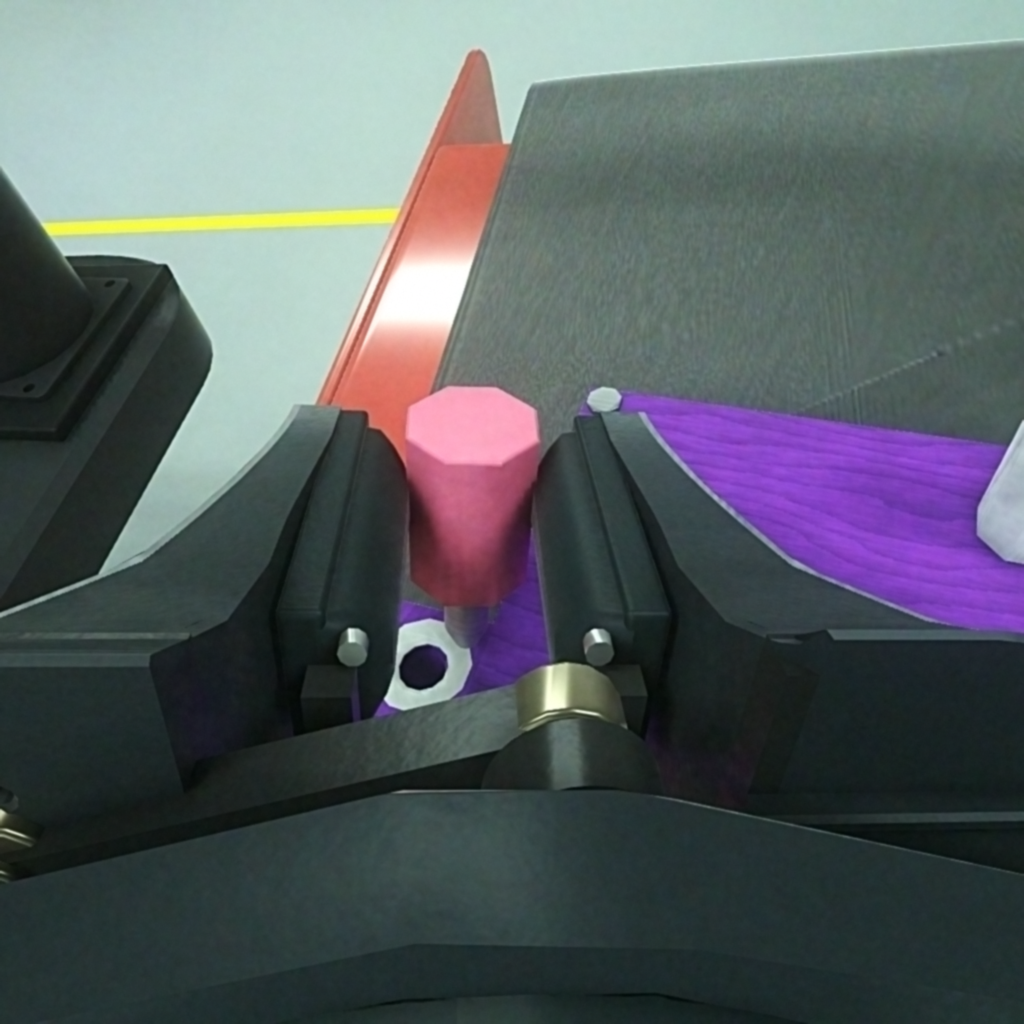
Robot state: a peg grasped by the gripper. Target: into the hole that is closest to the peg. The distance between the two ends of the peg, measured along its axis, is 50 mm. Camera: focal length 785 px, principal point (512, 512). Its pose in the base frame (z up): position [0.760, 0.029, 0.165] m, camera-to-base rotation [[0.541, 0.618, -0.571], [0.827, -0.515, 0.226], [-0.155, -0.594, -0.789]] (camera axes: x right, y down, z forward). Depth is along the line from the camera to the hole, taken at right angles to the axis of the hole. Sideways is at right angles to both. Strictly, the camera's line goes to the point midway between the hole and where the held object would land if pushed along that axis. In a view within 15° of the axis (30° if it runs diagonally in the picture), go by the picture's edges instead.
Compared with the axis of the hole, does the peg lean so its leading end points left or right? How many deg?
left, 15.8°
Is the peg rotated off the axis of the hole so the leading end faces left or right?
left
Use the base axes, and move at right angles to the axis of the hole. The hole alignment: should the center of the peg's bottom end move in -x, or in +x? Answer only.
-x
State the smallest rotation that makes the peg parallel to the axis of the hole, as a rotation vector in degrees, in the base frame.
[16, 2, 0]
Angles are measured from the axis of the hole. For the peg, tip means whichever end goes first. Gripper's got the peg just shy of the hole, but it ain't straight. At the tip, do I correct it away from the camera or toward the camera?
Away
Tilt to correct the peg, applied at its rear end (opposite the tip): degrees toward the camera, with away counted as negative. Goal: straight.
4.5°
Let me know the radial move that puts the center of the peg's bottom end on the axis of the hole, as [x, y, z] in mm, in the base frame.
[-3.6, -8.9, 0.0]
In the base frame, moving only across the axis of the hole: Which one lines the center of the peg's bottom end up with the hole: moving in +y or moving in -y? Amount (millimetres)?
-y, 8.9 mm
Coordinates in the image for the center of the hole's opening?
(422, 664)
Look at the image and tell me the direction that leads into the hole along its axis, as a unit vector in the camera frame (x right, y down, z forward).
[0.15, 0.59, 0.79]
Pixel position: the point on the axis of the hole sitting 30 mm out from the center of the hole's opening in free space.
(376, 581)
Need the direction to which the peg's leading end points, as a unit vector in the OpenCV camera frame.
[-0.06, 0.74, 0.67]
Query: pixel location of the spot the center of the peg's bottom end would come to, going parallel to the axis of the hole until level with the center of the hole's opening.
(470, 651)
